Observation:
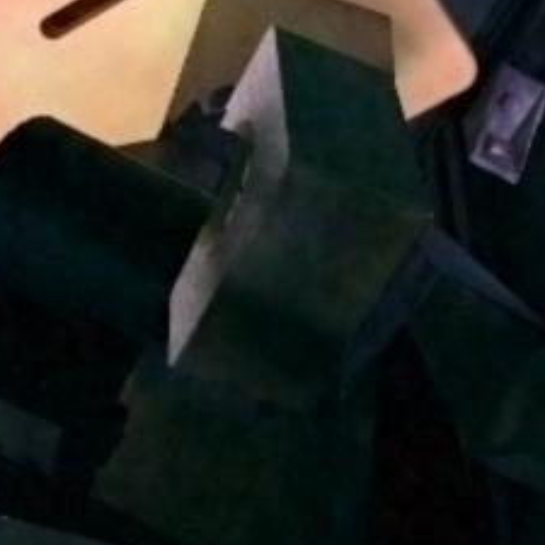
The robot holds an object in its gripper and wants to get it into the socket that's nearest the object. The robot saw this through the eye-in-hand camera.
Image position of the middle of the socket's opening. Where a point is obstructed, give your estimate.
x=224, y=321
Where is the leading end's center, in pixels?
x=234, y=301
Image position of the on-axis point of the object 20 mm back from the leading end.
x=293, y=201
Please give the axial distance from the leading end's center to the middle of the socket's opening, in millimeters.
5.5
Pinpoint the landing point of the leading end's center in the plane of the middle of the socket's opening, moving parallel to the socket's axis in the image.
x=223, y=330
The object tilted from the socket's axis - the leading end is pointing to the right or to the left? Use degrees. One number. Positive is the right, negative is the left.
-8.4
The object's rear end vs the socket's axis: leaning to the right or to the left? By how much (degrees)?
8.4° right
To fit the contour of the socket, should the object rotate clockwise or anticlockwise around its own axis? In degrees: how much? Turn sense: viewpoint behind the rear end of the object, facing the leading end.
9.3° clockwise
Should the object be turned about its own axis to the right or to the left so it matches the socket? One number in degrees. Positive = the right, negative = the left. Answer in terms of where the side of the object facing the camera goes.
-9.3
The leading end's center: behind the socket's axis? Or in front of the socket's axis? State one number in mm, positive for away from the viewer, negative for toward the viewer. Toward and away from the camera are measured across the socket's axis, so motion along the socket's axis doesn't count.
-2.2
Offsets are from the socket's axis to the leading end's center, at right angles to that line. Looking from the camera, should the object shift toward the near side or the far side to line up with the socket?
Far side
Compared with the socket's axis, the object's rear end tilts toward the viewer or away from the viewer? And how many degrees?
0.8° toward
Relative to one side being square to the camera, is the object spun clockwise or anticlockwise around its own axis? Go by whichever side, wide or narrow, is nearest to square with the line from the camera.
anticlockwise
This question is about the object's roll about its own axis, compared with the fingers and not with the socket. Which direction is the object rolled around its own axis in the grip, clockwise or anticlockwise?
anticlockwise
